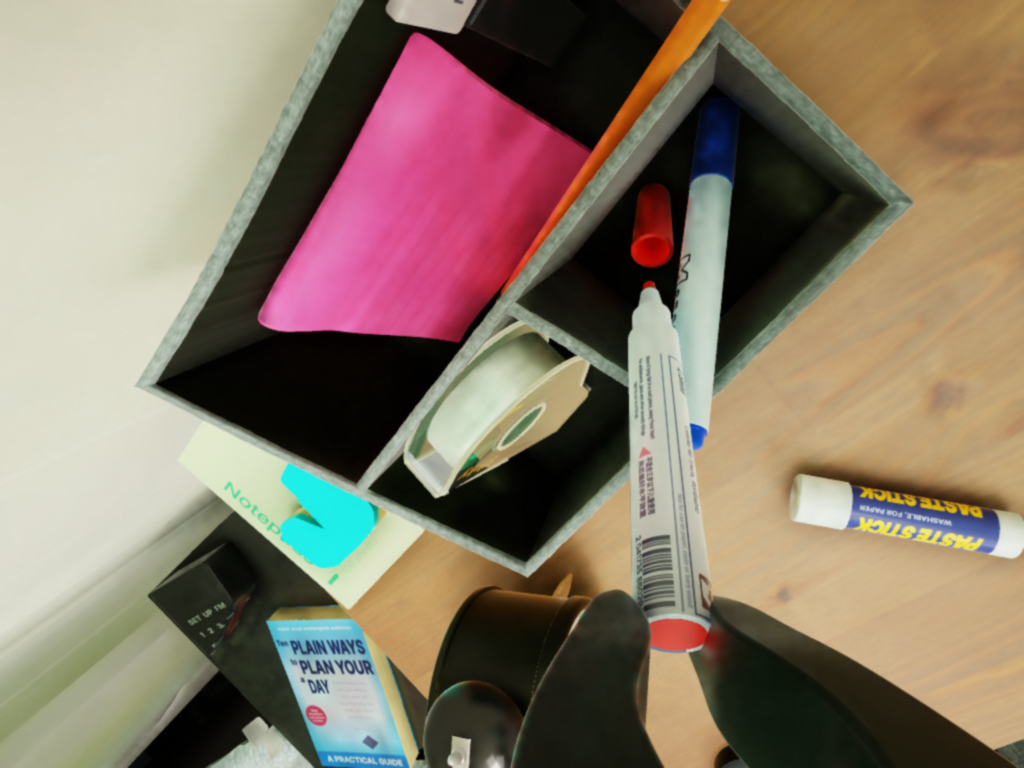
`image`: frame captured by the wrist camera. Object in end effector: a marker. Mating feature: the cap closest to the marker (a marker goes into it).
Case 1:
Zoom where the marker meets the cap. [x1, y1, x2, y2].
[570, 200, 740, 370]
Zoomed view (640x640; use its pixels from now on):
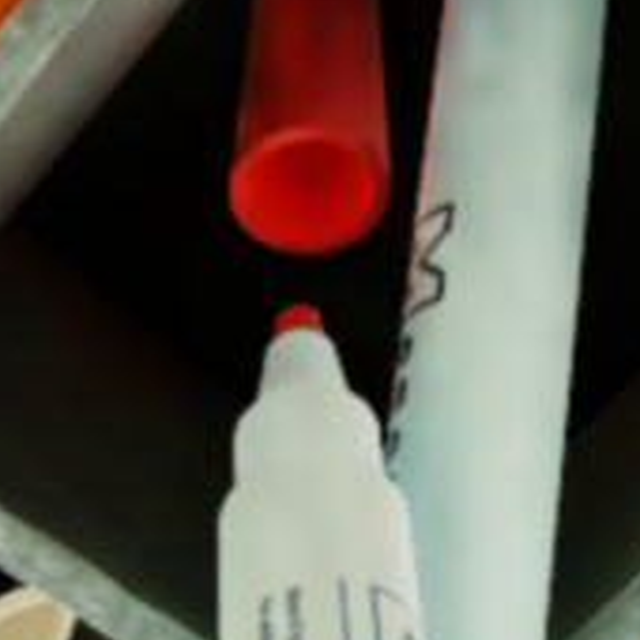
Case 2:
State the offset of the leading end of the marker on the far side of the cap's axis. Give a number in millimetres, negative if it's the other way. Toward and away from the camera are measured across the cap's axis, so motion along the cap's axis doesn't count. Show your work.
Leading end at [297, 318], cap at [308, 192]
Gap along the axis ≈ 23.0 mm
Pushed straight in, it lands at [303, 162]
Its miss has a component of 29.8 px to the near side
Scale that way ≈ 8.52 px/mm
Offset = 29.8 / 8.52 = 3.5 mm
=> -3.5
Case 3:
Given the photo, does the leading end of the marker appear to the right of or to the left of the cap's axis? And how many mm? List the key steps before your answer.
Leading end at [297, 318], cap at [308, 192]
Gap along the axis ≈ 23.0 mm
Pushed straight in, it lands at [303, 162]
Its miss has a component of 6.8 px left
Scale that way ≈ 10.62 px/mm
Offset = 6.8 / 10.62 = 0.6 mm
=> 0.6 mm left
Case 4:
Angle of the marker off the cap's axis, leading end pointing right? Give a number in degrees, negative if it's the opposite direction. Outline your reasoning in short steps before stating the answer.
Leading end at [297, 318]
30 mm back along its center line: [313, 530]
If it were straight, that would be at [288, 555]
The difference has a component of 23.3 px right
At about 12.53 px/mm, that's 23.3 / 12.53 = 1.9 mm
Its rear end leans asin(1.9 / 30) = 4° that way, so its leading end points left
=> -4
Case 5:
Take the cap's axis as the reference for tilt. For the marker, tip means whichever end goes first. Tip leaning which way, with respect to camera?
Away from the camera.
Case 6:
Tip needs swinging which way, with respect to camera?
Toward the camera.
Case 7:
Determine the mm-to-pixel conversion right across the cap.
10.6
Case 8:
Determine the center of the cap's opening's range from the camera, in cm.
25.3 cm
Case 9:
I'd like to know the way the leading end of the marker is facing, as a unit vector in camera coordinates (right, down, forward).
[0.11, -0.68, 0.72]
